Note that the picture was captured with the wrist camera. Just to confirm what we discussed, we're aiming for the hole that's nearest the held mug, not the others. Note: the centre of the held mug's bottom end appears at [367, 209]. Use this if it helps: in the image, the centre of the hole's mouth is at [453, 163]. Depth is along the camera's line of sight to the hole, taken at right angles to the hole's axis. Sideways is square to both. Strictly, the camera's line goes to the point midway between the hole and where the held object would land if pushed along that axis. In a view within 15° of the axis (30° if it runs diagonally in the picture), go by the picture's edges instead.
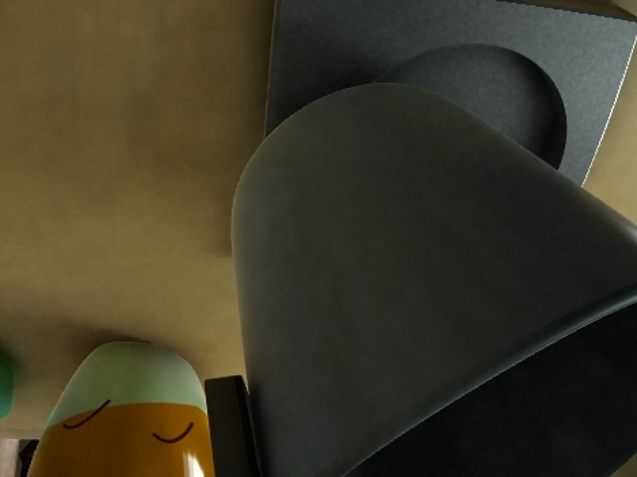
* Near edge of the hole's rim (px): [415, 54]
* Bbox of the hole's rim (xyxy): [325, 44, 566, 257]
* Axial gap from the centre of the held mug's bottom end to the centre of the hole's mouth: 20.5 mm
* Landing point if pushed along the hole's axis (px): [357, 168]
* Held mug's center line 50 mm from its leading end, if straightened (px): [405, 350]

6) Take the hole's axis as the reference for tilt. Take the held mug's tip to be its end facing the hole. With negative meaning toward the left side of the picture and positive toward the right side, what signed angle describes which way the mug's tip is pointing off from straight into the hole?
-10.3°

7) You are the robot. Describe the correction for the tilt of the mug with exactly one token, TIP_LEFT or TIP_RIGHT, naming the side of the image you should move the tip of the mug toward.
TIP_RIGHT

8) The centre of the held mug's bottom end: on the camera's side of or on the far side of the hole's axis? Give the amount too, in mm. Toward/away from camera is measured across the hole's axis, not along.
Camera's side, 13.3 mm

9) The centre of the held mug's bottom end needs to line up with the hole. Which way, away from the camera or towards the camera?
Away
